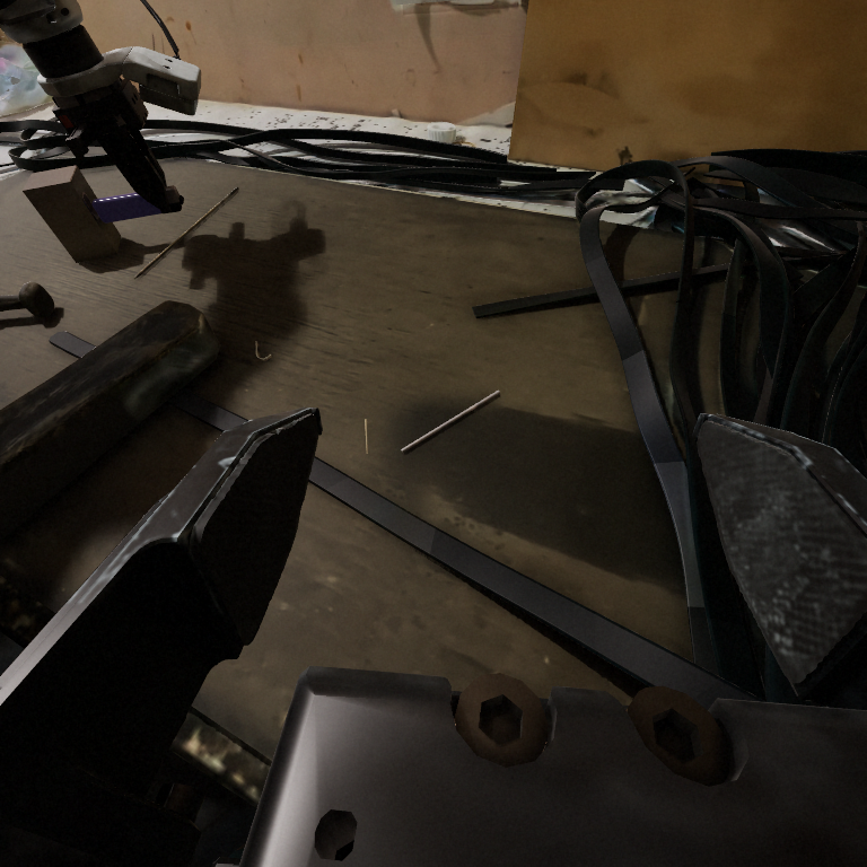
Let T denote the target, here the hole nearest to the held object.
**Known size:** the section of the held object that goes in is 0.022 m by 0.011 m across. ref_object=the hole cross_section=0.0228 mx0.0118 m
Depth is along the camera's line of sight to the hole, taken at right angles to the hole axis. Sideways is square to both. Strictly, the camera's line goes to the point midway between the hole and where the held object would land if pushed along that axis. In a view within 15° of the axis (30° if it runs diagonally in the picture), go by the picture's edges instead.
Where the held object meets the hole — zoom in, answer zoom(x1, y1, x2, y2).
zoom(60, 160, 180, 280)
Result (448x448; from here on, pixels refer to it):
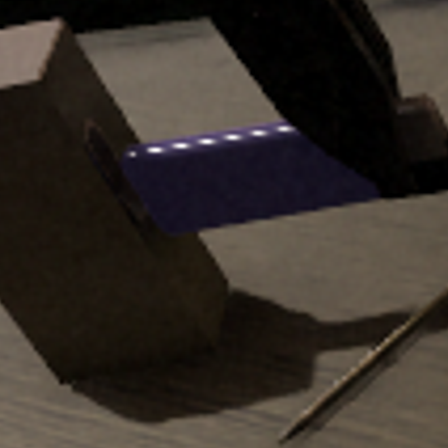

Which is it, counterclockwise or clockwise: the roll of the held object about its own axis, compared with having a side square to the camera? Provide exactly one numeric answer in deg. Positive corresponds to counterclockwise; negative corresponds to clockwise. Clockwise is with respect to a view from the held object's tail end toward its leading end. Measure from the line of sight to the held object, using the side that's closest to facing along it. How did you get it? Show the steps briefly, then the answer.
Across its leading end, its midline runs from [117, 154] to [164, 230]
Square to the camera, that would run from [121, 151] to [160, 233]
So it's rolled about 19° counterclockwise
So: 19

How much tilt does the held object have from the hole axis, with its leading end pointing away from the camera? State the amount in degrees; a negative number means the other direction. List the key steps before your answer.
If it were straight, the held object would be seen about 72° from end-on
It's seen about 68° from end-on
Its tail end leans 72 - 68 = 4° towards the camera, so its leading end points away from the camera
So: 4
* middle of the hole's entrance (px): [117, 174]
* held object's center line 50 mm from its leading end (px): [332, 160]
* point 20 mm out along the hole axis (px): [197, 158]
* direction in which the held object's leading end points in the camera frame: [-0.97, 0.23, -0.10]
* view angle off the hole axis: 71 deg
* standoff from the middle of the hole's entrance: 1.6 mm
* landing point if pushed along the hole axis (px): [134, 194]
